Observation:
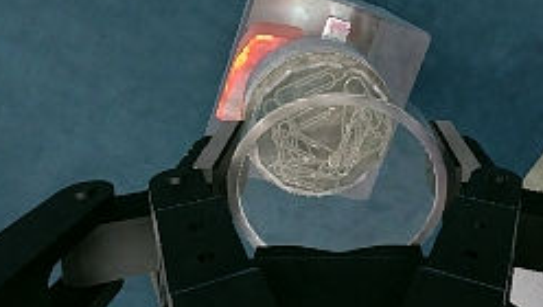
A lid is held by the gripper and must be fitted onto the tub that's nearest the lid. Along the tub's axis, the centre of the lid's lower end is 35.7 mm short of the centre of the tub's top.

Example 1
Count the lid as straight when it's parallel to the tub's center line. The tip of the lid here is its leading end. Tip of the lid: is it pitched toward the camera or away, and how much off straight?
Toward, 4°
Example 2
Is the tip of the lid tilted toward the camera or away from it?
toward
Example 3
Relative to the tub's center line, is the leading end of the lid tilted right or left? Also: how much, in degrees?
right, 10°
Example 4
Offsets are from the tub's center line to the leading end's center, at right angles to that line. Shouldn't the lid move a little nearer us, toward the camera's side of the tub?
No
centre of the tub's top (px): (322, 131)
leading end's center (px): (338, 169)
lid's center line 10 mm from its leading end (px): (338, 190)
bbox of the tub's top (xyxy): [249, 61, 392, 195]
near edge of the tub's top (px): (301, 64)
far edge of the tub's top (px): (342, 192)
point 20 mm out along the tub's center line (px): (330, 154)
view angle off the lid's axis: 35°
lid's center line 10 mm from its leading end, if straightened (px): (343, 186)
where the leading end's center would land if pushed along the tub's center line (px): (323, 124)
